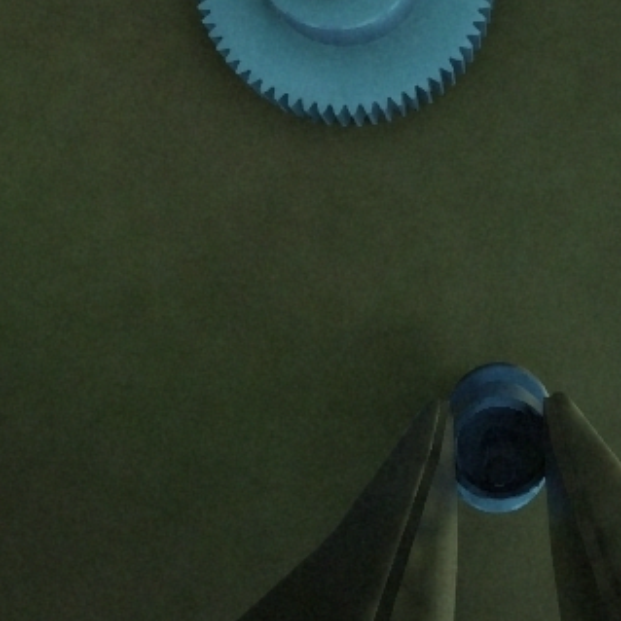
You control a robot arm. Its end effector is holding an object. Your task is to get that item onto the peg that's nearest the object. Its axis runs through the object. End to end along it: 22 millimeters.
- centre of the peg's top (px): [497, 460]
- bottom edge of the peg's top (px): [497, 513]
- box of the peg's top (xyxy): [446, 408, 549, 512]
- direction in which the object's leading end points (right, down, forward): [-0.03, -0.12, 0.99]
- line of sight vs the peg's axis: 8°
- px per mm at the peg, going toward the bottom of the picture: 6.6
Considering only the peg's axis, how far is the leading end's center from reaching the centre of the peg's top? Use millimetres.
Can't tell exactly when looking along the axis: roughly 7 to 22 mm. A side view would help.
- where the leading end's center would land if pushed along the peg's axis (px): [497, 403]
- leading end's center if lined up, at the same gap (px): [499, 476]
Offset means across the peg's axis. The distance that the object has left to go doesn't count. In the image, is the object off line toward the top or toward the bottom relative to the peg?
Toward the top
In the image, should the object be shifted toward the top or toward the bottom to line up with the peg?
Toward the bottom
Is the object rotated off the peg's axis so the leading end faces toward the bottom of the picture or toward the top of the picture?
up
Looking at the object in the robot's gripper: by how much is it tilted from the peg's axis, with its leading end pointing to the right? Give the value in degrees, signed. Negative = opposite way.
0
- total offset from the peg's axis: 8.7 mm
